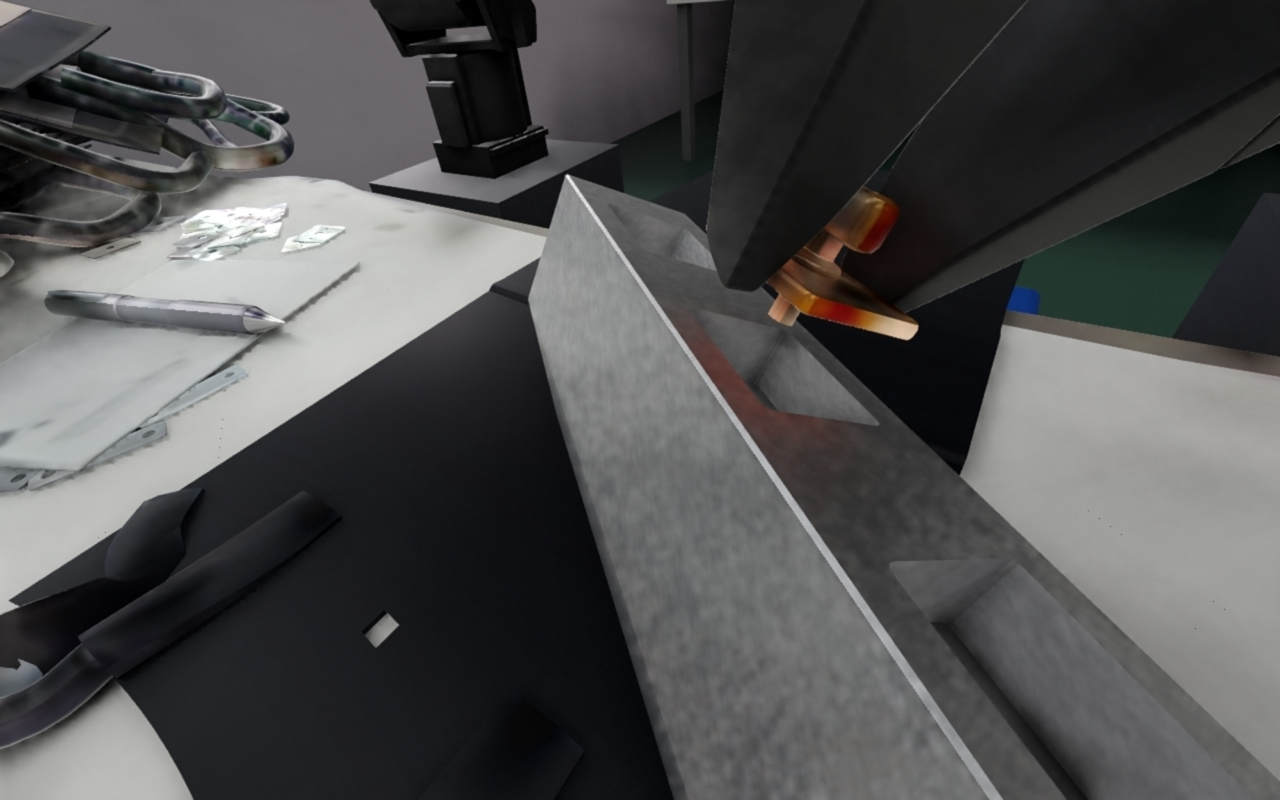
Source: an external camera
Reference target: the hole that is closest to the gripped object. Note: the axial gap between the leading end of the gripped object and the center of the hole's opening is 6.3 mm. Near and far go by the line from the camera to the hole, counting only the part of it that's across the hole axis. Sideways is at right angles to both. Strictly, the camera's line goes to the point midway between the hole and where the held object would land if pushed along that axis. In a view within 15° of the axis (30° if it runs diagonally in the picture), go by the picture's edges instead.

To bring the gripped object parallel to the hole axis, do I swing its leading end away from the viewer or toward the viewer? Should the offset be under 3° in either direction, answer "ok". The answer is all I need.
ok

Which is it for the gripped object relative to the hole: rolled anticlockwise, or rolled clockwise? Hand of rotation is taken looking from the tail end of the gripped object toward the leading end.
Anticlockwise

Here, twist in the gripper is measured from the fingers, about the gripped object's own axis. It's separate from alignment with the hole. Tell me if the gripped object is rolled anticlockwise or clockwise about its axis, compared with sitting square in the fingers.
Anticlockwise

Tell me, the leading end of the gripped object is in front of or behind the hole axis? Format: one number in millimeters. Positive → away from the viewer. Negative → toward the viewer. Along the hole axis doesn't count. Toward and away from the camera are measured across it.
-1.8

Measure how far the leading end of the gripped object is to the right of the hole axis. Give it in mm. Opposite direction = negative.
-2.9

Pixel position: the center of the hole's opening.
(778, 362)

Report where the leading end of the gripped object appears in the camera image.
(780, 318)

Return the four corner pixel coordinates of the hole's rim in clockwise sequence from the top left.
(685, 305), (787, 330), (883, 426), (765, 409)

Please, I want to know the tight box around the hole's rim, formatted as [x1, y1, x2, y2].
[685, 305, 883, 426]

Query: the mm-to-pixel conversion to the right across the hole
6.9

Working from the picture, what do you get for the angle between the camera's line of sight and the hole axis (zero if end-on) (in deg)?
71

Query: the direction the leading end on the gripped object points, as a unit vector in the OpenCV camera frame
[-0.38, 0.79, 0.48]

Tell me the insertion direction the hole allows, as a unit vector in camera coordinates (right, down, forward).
[-0.37, 0.79, 0.49]

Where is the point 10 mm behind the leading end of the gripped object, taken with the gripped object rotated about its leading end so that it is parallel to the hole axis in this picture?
(818, 252)

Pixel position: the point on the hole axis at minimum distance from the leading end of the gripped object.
(800, 325)

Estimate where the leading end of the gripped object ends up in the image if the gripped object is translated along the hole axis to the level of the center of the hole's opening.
(758, 356)
